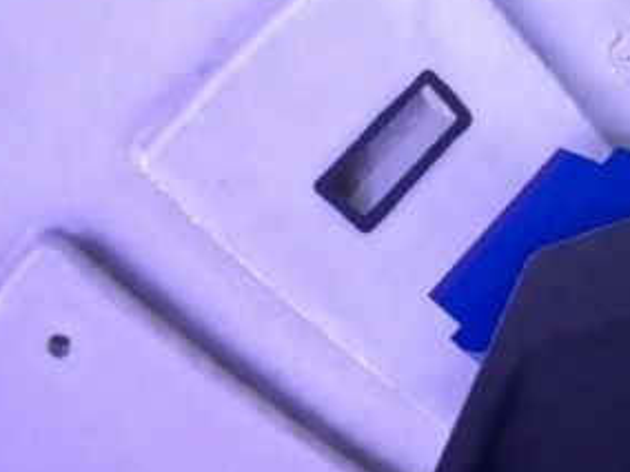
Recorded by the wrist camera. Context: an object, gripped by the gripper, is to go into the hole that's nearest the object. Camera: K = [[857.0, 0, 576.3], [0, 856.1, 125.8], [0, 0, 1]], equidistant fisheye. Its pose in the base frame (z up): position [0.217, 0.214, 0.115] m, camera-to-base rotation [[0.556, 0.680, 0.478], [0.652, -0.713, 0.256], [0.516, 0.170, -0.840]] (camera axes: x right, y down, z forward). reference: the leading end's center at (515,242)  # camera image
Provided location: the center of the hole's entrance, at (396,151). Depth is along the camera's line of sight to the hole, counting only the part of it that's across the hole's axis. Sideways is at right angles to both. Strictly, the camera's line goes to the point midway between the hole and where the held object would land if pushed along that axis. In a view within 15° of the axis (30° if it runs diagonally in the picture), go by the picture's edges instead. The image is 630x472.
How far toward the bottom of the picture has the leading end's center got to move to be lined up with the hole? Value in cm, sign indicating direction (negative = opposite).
-0.17
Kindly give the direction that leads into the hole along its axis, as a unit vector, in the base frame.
[0.00, 0.00, -1.00]
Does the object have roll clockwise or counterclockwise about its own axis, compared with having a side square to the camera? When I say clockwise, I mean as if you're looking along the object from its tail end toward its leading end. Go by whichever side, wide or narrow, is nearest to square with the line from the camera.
clockwise
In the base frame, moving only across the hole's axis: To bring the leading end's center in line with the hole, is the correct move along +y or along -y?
+y
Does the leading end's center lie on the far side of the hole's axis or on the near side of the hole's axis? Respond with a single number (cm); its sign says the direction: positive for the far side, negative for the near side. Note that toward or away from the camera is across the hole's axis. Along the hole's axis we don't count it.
-0.24
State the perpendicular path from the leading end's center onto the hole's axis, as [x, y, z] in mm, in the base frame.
[1.9, 2.2, 0.0]
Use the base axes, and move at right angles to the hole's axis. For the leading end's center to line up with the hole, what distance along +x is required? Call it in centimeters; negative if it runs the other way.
0.19
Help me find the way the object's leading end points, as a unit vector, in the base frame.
[-0.02, -0.01, -1.00]
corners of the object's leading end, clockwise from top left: (559,146), (598,191), (472,336), (426,295)
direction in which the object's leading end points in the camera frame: [-0.53, -0.18, 0.83]
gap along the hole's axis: 4.17 cm
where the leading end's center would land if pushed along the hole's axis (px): (376,153)
